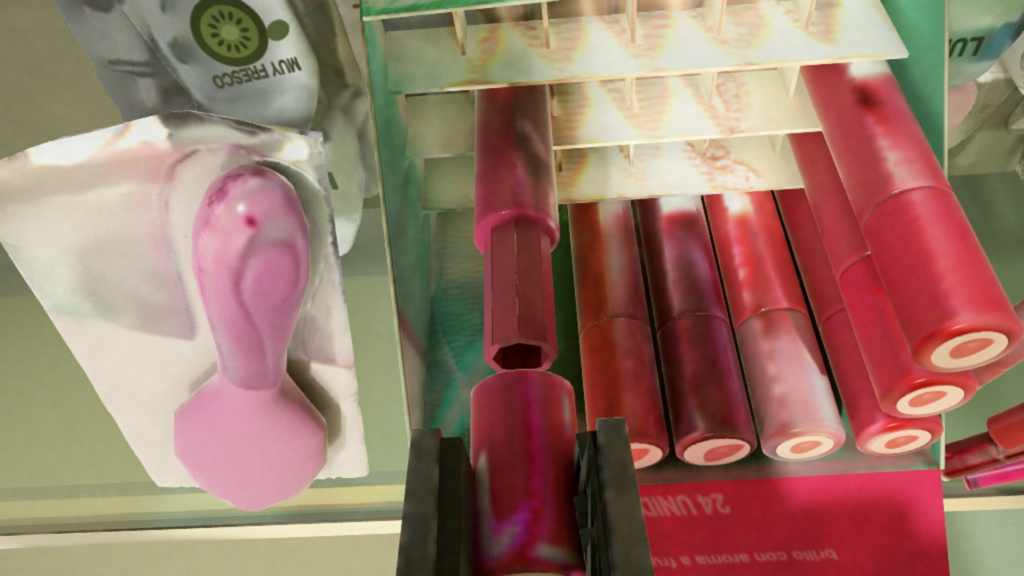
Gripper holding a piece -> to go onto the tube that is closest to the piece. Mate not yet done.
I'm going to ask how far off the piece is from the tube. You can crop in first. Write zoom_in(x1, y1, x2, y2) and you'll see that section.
zoom_in(350, 186, 740, 576)
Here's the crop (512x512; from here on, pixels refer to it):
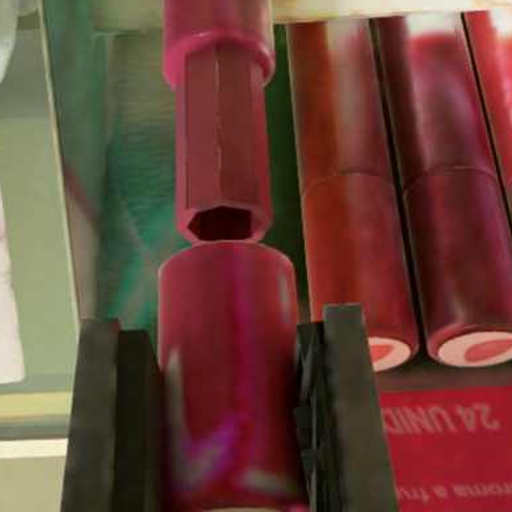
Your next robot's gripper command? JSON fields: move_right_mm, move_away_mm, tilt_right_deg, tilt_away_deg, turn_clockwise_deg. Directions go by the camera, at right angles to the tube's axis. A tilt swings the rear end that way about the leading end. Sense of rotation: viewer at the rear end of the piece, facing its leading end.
{"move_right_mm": -0.1, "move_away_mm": 3.4, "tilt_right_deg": 0, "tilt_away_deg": 0, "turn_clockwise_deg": 0}
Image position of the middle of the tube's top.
(223,225)
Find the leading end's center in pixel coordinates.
(226,271)
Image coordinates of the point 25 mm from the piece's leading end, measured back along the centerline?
(234,475)
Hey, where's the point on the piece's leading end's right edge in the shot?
(294,269)
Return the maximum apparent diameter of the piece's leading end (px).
135 px
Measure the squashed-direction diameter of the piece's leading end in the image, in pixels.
63 px
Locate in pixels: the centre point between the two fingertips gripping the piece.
(227,355)
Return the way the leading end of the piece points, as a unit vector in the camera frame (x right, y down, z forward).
[-0.03, -0.81, 0.58]
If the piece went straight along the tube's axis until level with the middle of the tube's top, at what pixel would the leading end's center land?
(224,212)
